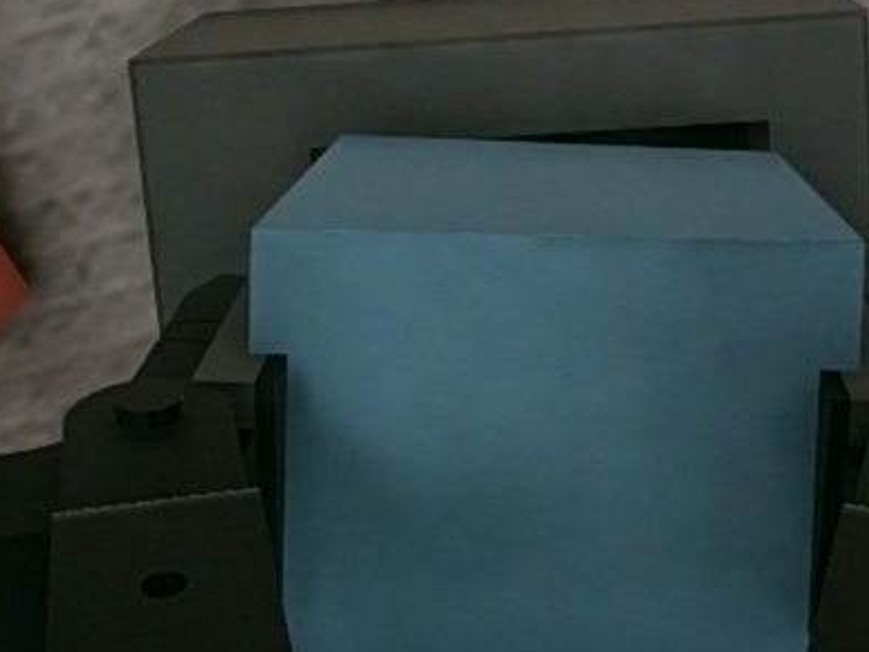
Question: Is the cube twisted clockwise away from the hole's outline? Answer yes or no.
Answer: Yes

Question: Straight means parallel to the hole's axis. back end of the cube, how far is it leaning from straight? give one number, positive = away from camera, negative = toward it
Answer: -5°

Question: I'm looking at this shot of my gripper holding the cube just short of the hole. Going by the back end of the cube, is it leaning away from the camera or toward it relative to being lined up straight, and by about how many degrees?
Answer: Toward the camera, 5°

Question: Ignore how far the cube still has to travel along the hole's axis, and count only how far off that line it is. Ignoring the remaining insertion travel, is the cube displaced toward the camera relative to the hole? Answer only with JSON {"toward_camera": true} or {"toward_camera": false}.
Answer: {"toward_camera": true}

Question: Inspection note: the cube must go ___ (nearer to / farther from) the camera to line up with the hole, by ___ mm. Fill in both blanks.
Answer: Farther from, 1.3 mm
